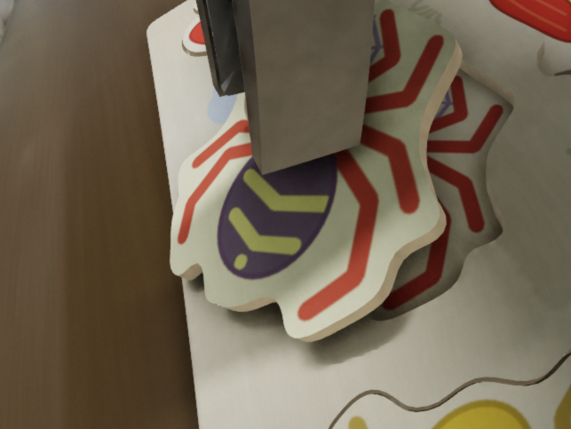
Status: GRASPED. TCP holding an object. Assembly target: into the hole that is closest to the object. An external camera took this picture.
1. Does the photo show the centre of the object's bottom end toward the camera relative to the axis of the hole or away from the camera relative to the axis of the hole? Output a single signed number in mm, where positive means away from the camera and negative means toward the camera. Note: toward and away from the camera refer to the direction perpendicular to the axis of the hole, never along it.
-3

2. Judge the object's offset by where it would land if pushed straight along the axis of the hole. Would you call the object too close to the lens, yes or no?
Yes

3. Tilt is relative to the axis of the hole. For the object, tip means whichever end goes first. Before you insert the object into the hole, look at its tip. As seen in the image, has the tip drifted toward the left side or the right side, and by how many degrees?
The right side, 15.4 degrees

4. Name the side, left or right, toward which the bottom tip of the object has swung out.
right

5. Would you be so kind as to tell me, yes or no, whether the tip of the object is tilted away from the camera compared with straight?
Yes

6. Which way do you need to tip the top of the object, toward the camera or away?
away
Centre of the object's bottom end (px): (305, 155)
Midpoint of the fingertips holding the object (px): (279, 106)
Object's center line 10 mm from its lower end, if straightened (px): (285, 118)
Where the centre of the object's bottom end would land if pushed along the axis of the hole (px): (324, 193)
